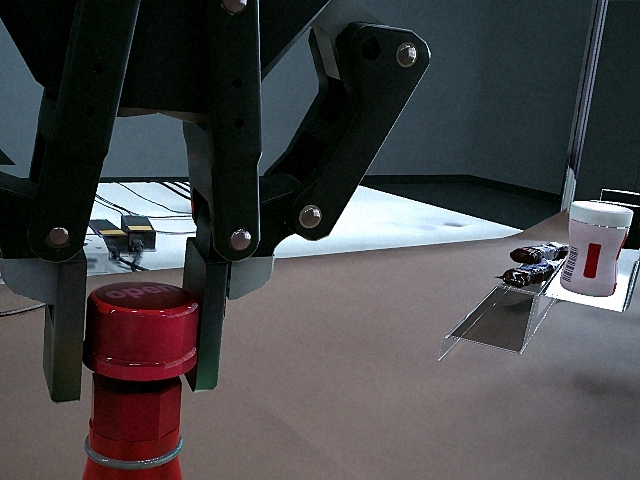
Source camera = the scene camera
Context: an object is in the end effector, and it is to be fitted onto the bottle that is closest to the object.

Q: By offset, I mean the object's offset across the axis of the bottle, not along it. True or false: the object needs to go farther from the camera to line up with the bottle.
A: True

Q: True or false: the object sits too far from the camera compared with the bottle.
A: False
